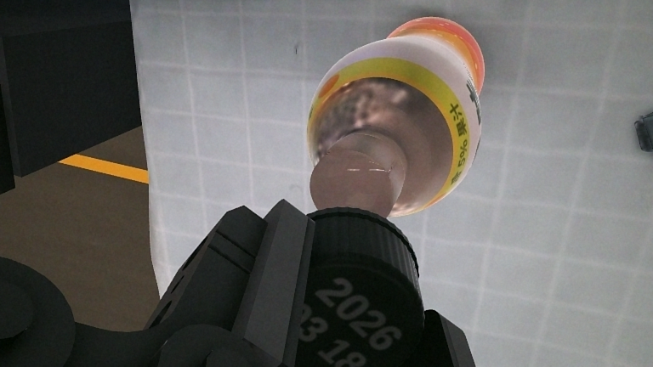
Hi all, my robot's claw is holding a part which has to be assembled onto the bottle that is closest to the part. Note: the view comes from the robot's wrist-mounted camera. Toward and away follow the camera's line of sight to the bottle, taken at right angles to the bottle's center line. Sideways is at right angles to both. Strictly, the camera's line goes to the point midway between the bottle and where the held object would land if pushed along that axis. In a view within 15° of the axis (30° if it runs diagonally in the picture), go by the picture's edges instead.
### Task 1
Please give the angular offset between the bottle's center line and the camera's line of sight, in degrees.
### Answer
29.1 degrees
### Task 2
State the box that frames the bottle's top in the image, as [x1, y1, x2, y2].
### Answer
[309, 150, 395, 230]
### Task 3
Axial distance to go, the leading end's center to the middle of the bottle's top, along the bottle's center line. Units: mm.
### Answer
39 mm
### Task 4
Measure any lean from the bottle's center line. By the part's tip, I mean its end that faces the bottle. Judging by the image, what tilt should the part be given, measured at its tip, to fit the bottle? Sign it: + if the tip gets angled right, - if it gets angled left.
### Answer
14.6°
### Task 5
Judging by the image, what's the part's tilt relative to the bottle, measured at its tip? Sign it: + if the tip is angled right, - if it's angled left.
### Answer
-14.6°
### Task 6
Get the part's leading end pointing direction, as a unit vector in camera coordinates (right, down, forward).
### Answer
[0.04, -0.41, 0.91]
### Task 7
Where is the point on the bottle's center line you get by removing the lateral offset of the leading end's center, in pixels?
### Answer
(301, 265)
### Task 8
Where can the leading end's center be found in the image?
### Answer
(342, 272)
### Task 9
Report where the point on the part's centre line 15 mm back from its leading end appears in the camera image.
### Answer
(342, 320)
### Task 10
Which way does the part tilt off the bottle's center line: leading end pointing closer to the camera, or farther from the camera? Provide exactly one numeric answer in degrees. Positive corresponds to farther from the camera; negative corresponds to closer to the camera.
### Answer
7.4
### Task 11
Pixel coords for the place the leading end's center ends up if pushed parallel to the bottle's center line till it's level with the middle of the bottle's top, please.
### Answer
(383, 195)
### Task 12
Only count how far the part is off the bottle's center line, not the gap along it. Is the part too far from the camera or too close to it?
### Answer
Too close to the camera, by 4 mm.
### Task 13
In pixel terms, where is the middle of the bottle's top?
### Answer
(350, 191)
